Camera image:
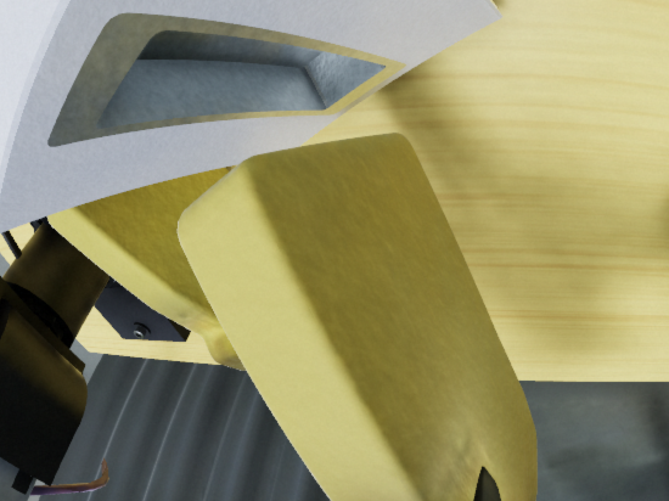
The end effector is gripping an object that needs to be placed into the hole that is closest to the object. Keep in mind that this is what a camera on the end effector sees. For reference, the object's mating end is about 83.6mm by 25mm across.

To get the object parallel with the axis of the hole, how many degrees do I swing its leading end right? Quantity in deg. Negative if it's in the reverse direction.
-1
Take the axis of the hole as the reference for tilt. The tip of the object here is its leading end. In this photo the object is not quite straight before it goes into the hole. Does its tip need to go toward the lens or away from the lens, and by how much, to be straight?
Away from the lens, 3°
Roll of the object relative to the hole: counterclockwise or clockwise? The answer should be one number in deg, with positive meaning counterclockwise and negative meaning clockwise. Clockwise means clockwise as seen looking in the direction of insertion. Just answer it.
-1
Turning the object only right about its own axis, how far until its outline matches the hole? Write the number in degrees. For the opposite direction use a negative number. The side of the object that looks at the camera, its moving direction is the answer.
-1
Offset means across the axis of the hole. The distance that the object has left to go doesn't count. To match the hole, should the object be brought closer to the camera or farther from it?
Closer
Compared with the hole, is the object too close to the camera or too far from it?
Too far
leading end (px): [310, 158]
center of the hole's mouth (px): [270, 81]
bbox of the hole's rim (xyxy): [93, 29, 388, 130]
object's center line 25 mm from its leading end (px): [351, 241]
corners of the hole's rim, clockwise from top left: [157, 29], [388, 66], [325, 110], [93, 130]
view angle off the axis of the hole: 66°
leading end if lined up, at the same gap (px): [305, 149]
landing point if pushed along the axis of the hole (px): [278, 96]
